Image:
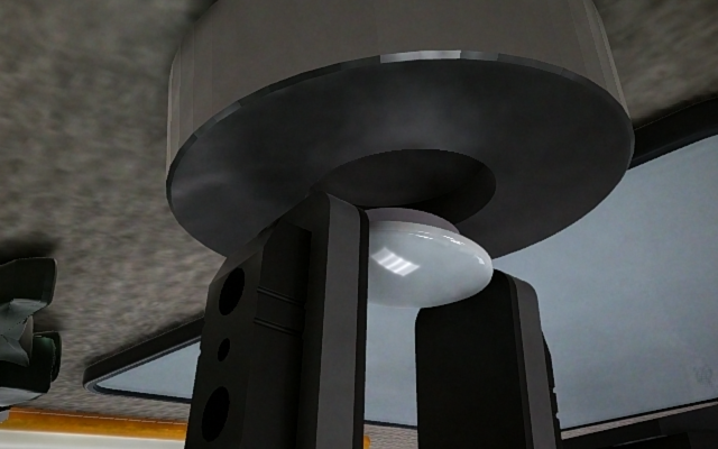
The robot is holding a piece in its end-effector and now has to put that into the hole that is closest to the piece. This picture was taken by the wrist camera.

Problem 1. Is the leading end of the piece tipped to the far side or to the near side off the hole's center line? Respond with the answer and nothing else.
far side
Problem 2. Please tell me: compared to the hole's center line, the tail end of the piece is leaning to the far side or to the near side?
near side
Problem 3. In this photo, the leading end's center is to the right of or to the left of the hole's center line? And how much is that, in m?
left, 0.001 m
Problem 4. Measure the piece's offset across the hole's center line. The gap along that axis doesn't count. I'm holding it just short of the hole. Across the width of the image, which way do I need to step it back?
To the right.
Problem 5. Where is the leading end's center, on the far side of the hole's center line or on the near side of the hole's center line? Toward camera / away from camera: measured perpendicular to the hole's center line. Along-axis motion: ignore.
far side
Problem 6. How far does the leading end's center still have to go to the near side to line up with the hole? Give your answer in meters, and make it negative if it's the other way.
0.003
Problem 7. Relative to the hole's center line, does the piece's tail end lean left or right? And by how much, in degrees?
left, 10 degrees
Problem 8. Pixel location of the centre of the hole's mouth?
(400, 199)
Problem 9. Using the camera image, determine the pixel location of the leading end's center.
(399, 235)
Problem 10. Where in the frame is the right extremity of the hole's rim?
(496, 187)
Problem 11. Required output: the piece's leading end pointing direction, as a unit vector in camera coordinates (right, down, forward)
[0.10, -0.90, 0.43]
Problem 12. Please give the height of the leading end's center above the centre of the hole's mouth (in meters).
0.005 m
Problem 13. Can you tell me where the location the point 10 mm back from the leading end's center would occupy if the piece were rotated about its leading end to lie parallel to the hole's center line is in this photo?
(406, 294)
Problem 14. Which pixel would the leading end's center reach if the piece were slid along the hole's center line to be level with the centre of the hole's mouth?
(396, 209)
